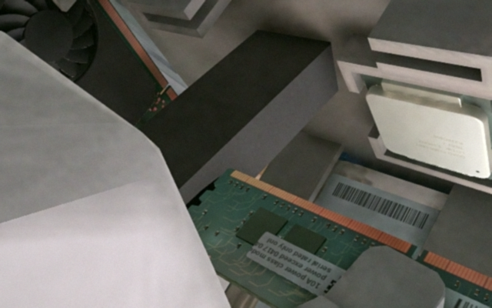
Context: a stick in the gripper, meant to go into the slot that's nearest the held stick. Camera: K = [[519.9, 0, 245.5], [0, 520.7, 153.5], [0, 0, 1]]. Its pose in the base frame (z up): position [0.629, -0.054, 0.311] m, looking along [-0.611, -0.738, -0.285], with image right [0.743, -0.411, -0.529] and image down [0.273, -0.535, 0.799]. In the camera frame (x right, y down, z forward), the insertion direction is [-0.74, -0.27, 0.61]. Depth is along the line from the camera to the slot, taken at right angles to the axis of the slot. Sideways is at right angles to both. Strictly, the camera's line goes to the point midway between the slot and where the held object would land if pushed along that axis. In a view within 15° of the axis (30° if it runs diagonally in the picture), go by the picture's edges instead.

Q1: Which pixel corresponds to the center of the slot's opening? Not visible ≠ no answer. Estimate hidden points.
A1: (187, 210)

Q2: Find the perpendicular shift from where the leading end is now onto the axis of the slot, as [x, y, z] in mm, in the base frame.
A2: [0.0, -10.6, 1.3]

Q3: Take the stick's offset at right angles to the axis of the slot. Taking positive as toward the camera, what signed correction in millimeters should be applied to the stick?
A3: -10.1 mm

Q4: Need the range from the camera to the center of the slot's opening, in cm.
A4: 16.7 cm

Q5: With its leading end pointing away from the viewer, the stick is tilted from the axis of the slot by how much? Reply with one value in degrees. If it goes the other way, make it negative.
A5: -3

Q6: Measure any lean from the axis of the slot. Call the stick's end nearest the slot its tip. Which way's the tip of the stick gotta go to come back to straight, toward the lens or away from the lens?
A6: Away

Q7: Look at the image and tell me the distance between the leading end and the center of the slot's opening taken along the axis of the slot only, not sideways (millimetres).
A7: 10.3

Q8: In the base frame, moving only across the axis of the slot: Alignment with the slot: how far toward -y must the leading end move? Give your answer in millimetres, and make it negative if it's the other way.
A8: 10.6

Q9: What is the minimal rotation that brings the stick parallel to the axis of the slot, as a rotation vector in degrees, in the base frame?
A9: [0, 0, 3]

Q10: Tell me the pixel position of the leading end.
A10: (196, 202)

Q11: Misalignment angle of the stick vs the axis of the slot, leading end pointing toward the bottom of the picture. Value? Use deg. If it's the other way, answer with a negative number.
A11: -1

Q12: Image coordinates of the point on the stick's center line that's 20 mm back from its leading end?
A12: (249, 228)

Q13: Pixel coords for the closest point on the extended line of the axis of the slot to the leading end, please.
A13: (210, 222)

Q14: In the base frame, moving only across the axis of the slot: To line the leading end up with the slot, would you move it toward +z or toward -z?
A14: +z

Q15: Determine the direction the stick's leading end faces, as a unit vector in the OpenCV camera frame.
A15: [-0.76, -0.30, 0.57]

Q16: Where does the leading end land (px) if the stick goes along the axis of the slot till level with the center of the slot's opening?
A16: (173, 191)
